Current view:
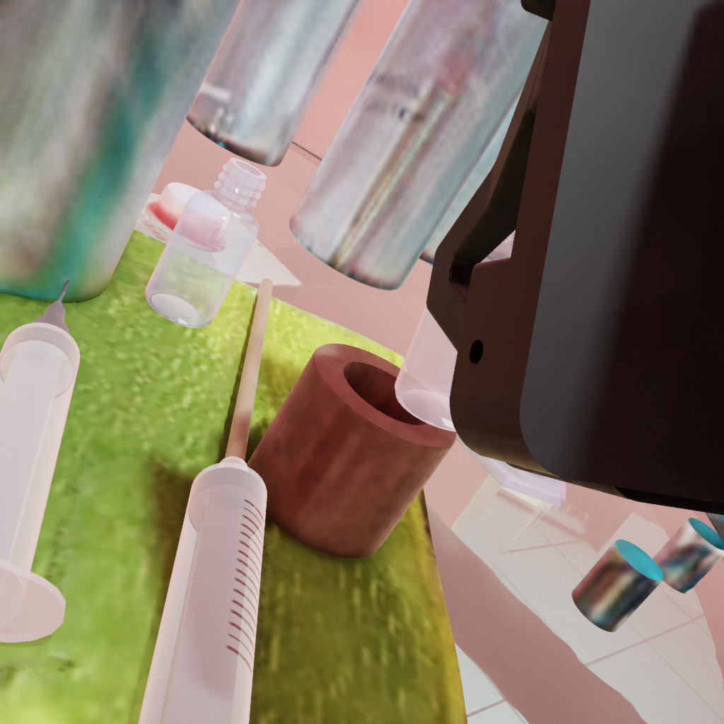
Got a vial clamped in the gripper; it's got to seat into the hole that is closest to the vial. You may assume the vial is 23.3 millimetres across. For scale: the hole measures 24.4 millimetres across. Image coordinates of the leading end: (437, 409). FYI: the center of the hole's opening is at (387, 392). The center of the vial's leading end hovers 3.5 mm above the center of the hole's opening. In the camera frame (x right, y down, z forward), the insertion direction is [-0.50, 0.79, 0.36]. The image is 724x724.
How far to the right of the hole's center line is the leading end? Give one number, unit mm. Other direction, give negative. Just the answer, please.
12.2
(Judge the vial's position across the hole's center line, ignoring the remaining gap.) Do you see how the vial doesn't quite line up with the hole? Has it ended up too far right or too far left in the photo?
It's ended up too far right.
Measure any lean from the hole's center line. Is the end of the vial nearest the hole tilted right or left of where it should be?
right
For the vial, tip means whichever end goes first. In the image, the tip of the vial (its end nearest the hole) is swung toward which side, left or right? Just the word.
right
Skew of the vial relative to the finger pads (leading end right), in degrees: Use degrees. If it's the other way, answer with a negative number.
0
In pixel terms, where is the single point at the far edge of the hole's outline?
(397, 378)
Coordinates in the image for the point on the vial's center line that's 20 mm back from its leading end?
(467, 336)
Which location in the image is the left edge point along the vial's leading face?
(394, 389)
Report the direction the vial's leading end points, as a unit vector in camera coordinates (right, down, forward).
[-0.32, 0.87, 0.38]
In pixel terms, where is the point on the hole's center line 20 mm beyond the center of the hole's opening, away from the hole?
(430, 326)
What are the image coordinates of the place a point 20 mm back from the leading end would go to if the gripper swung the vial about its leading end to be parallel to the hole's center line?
(482, 342)
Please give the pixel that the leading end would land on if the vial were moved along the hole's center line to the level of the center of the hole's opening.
(429, 420)
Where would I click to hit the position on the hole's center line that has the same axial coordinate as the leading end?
(394, 381)
